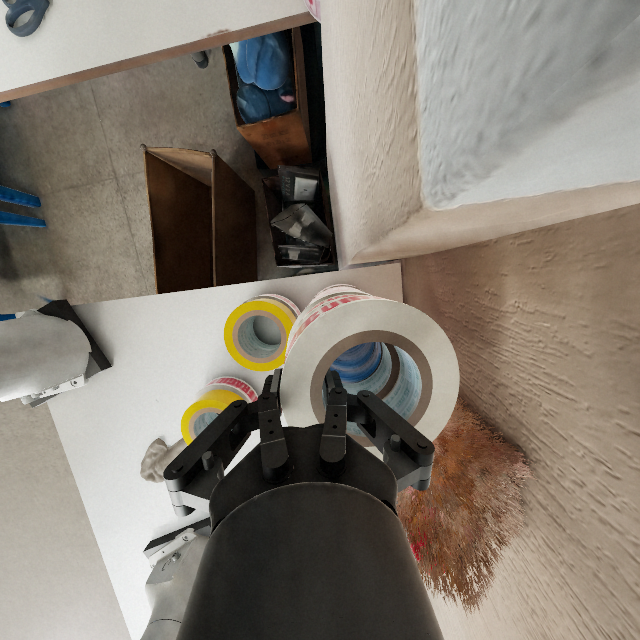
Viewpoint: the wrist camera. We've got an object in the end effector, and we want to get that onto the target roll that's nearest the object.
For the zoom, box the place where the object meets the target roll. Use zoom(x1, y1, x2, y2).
zoom(220, 240, 490, 510)
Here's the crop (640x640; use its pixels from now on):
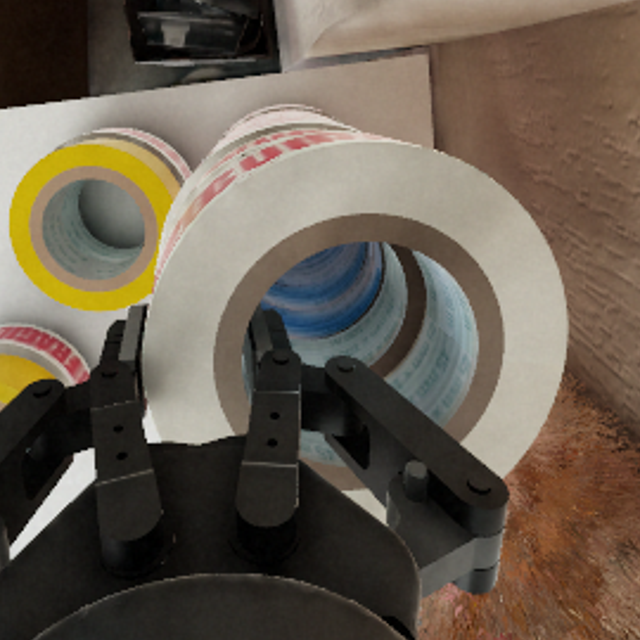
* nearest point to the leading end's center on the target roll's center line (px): (318, 318)
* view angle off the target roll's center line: 22°
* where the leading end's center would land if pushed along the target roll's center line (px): (325, 290)
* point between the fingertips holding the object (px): (196, 331)
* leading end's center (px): (330, 309)
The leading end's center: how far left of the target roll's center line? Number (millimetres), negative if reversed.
-6
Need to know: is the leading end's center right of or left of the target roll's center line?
right
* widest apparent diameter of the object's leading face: 356 px
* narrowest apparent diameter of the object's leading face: 330 px
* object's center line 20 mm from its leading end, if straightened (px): (337, 331)
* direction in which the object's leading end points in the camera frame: [-0.08, -0.18, 0.98]
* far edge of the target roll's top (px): (351, 441)
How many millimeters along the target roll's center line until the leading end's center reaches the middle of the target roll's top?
Hard to tell at this size: roughly 16 to 41 mm. A closer look would help.
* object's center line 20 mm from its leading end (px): (344, 331)
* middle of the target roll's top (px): (314, 299)
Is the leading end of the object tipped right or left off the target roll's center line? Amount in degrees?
7° left
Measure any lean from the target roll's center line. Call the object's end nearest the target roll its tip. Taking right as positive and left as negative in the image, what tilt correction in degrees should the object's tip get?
7°
